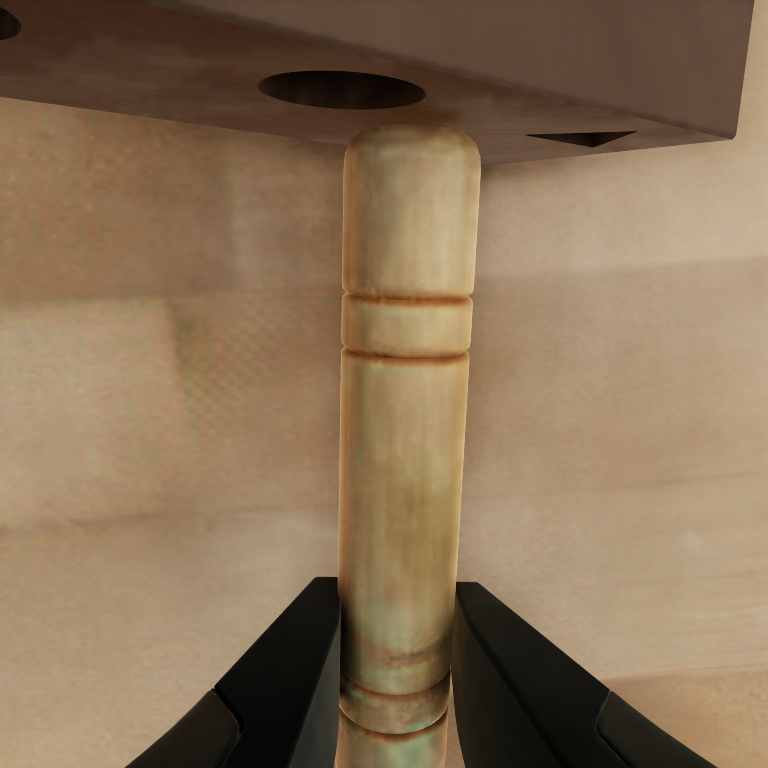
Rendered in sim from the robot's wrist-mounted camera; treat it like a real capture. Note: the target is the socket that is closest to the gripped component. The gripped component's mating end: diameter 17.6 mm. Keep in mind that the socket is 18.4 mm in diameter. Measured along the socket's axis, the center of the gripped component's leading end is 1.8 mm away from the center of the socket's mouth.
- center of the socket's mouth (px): (342, 92)
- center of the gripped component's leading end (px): (412, 128)
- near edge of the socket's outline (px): (337, 70)
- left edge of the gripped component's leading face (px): (351, 127)
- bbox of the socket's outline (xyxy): [257, 70, 425, 109]
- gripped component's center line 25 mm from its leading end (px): (406, 328)
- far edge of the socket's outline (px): (345, 109)
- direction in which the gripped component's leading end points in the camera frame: [0.02, -0.97, -0.23]
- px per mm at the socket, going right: 9.2
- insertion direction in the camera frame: [0.04, -0.98, -0.20]
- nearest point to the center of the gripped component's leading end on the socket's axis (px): (341, 109)
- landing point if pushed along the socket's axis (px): (413, 113)
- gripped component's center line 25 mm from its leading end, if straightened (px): (403, 329)
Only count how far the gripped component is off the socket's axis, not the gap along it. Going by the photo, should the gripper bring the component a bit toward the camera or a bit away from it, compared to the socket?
A bit toward the camera, 10.1 mm.
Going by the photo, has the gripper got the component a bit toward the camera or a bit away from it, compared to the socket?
A bit away from the camera, 10.1 mm.
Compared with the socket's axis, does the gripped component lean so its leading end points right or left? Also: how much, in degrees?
left, 1°
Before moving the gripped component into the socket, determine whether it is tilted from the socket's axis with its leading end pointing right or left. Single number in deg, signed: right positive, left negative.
-1
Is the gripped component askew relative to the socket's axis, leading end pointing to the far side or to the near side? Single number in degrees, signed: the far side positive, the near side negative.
-2
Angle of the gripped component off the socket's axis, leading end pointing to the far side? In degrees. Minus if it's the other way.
-2
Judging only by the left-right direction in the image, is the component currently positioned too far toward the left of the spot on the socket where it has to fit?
No
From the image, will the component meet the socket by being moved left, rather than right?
Yes
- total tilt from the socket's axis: 2°
